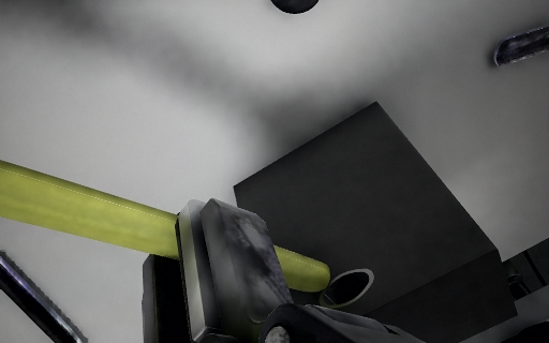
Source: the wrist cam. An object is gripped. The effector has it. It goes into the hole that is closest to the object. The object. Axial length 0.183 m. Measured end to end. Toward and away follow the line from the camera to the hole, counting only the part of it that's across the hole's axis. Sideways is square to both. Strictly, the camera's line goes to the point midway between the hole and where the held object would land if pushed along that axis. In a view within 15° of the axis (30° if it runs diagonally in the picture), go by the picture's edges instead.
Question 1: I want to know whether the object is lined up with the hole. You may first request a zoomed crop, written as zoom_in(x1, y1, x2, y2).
zoom_in(270, 213, 400, 343)
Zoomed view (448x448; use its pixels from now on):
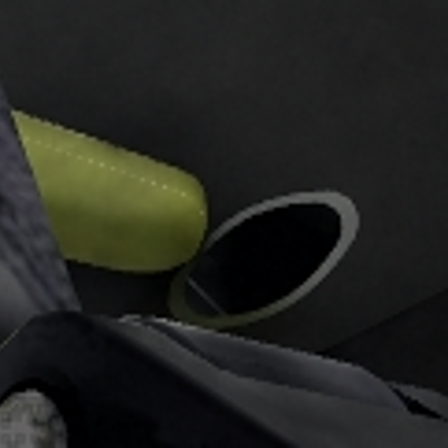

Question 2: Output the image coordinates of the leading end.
[180, 229]

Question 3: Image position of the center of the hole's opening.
[261, 258]

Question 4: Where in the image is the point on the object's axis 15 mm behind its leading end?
[64, 196]

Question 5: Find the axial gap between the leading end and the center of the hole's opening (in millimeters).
2 mm

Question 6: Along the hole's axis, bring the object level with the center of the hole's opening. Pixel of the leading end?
[188, 238]

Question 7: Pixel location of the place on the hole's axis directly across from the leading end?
[253, 249]

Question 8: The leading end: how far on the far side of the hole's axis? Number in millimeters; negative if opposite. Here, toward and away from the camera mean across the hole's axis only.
7

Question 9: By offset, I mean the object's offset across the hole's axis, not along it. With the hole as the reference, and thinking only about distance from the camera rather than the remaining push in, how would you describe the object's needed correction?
Closer to the camera

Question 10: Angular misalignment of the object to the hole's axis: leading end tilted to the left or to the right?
Right

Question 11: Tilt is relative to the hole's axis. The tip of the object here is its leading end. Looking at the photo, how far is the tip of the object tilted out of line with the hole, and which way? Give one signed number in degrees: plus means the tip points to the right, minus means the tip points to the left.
22°
